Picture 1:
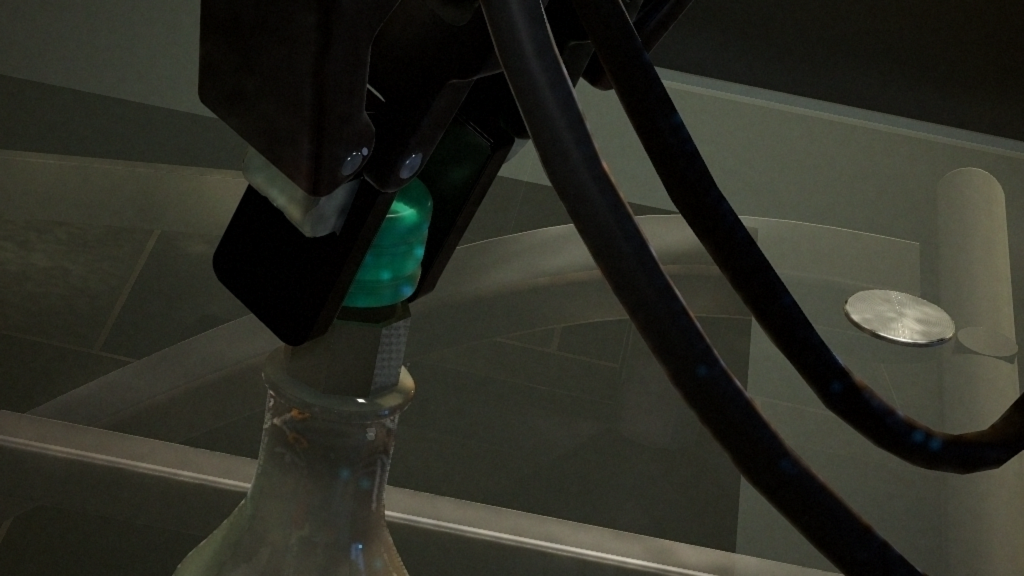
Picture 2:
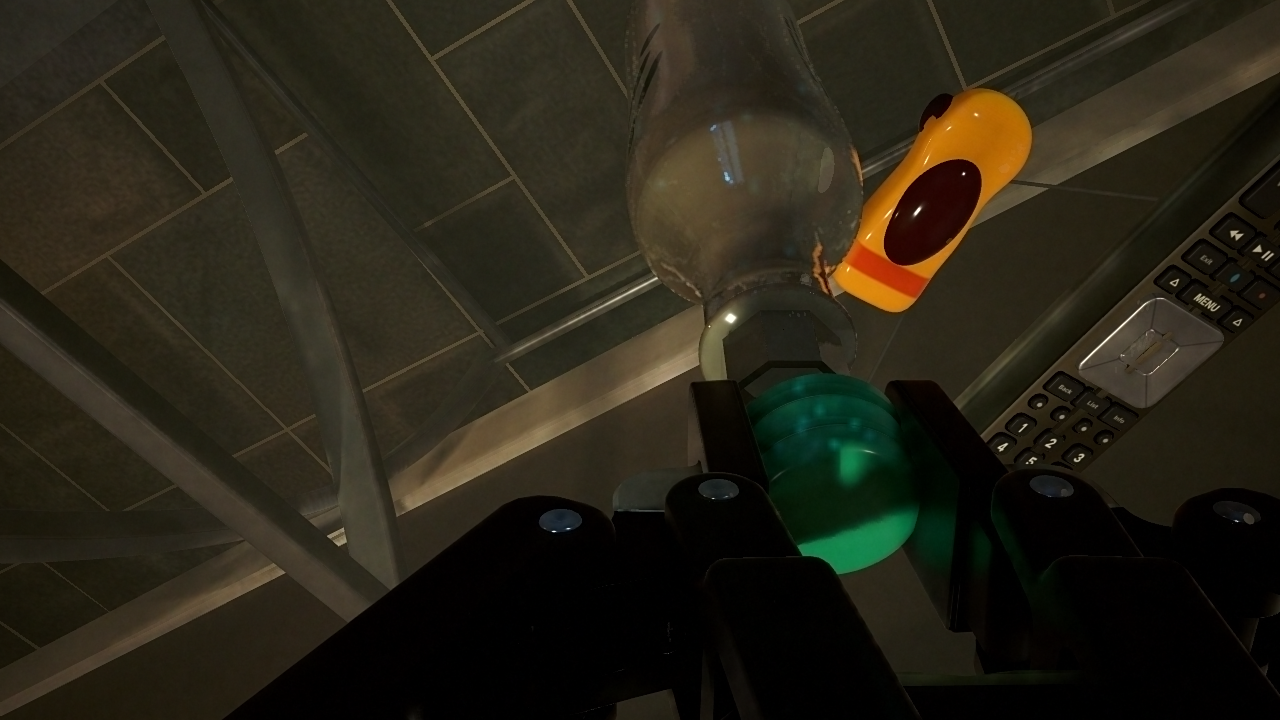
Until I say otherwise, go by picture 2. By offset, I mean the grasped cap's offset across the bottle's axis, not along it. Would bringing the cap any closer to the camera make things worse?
No
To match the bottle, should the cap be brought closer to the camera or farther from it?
Closer
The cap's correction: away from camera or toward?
Toward the camera.
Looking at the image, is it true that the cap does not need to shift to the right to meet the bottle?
Yes
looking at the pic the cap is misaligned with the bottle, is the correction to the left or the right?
to the left
